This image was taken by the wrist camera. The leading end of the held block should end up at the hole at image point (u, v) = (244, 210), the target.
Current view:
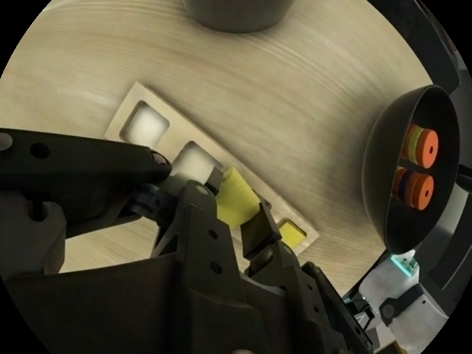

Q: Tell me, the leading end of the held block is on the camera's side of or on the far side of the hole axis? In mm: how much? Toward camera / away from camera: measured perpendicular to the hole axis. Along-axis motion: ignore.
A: 22 mm to the camera's side
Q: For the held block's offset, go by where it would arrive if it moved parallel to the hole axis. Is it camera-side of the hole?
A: Yes.
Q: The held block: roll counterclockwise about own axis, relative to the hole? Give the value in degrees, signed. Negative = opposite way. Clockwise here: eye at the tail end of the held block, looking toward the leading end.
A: -12
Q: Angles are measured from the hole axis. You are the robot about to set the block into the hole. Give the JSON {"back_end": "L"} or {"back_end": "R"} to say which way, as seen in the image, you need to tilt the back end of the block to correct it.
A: {"back_end": "R"}
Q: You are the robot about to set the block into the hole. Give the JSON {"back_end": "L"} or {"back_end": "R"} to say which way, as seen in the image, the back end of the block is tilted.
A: {"back_end": "L"}
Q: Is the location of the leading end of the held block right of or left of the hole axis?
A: left
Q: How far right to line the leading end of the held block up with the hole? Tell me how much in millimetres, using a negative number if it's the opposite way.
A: +10
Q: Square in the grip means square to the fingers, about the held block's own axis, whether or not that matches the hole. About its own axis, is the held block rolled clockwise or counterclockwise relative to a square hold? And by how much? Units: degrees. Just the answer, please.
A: 14 degrees clockwise
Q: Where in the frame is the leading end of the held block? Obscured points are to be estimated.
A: (229, 195)
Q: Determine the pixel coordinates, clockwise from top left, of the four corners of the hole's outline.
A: (243, 181), (273, 206), (244, 234), (214, 213)
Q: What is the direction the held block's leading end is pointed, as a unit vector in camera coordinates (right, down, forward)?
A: [0.05, -0.36, 0.93]
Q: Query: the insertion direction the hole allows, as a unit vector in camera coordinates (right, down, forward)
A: [-0.04, -0.31, 0.95]
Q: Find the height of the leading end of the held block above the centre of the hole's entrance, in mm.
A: 15
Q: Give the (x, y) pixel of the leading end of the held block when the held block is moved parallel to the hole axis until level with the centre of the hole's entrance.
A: (229, 187)
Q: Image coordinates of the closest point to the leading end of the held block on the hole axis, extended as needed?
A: (245, 219)
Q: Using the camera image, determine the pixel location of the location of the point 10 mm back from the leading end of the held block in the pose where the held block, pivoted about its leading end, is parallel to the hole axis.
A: (229, 201)
